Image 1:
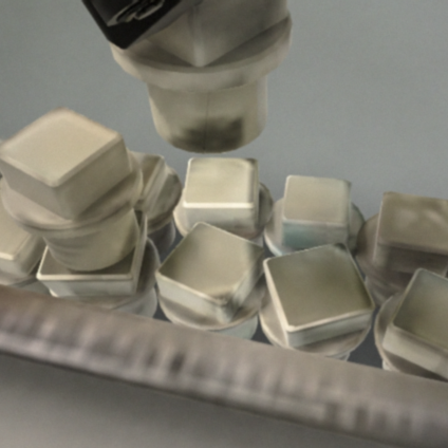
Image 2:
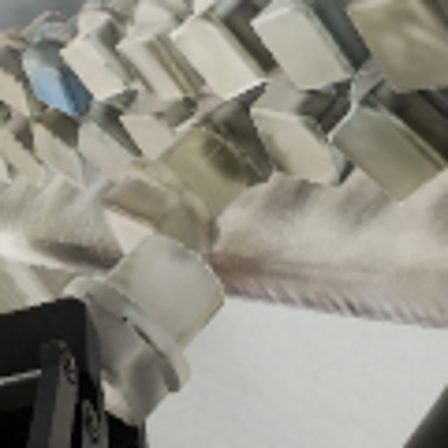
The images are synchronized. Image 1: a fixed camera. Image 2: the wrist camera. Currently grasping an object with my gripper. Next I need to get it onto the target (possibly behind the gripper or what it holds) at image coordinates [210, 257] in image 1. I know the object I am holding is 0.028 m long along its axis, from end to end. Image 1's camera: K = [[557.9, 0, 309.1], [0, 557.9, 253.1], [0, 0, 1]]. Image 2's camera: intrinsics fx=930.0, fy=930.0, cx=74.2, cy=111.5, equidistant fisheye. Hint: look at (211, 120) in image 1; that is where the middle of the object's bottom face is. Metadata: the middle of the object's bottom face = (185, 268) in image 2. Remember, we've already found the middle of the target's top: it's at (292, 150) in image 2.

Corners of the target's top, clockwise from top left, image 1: (198, 217), (265, 244), (223, 302), (151, 270)
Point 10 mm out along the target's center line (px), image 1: (205, 227)
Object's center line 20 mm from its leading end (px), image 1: (199, 11)
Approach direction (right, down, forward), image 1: [-0.04, 0.64, 0.77]
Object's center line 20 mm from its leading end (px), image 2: (115, 347)
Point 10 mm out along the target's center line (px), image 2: (263, 182)
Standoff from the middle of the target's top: 37 mm
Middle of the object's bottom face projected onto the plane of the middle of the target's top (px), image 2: (299, 143)
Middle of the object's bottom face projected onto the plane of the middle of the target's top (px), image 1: (227, 254)

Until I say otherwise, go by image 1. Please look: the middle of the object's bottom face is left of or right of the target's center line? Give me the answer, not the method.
Right

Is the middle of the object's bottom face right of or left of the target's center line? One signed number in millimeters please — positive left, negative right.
-4

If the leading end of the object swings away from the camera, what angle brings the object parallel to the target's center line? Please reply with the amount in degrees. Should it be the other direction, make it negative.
-2

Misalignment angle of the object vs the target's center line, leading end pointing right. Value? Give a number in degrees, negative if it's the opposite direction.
0
